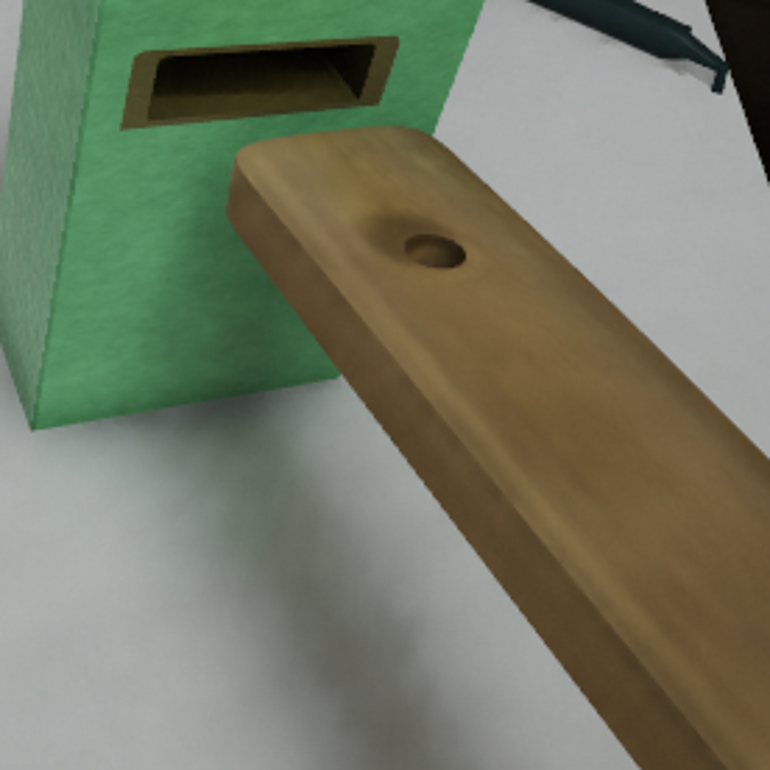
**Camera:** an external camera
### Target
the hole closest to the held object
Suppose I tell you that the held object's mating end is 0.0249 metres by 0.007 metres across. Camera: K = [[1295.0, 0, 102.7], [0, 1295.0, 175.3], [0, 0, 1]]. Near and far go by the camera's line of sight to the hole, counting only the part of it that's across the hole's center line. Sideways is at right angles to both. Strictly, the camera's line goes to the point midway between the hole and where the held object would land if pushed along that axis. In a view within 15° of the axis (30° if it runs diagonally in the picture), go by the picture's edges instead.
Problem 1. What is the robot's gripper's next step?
Swing the held object's rear end 6° to the left and 5° further from the camera, pivoting on its leading end. Move the held object 5 mm nearer to the camera. Then guide it straight in.
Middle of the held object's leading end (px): (315, 153)
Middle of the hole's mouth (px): (263, 80)
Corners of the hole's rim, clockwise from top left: (159, 57), (379, 39), (358, 100), (146, 121)
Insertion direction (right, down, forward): [-0.31, -0.65, 0.69]
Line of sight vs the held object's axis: 45°
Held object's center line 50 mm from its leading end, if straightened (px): (571, 543)
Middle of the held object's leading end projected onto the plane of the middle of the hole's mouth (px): (282, 103)
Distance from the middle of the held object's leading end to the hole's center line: 5 mm
